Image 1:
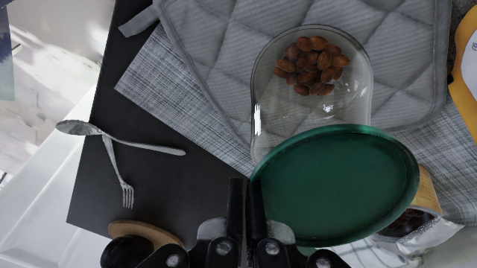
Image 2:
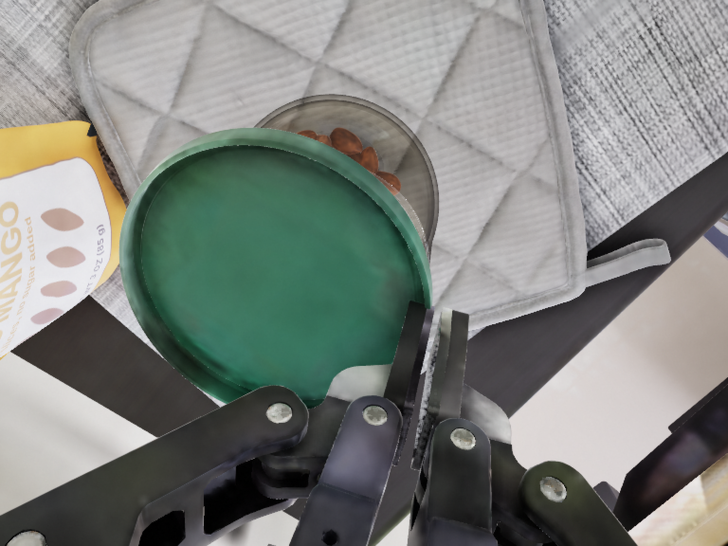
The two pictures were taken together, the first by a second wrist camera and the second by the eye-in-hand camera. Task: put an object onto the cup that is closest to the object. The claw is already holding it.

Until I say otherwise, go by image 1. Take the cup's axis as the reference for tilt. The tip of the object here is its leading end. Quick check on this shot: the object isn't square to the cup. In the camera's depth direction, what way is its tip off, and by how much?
Away from the camera, 8°
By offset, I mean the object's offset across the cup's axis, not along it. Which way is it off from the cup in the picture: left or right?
Right
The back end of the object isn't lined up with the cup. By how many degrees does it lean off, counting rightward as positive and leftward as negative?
+13°
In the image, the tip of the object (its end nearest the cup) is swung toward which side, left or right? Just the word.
left
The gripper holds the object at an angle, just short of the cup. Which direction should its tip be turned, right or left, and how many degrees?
Right, 13 degrees
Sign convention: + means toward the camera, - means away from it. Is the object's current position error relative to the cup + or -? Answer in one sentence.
The error is -.
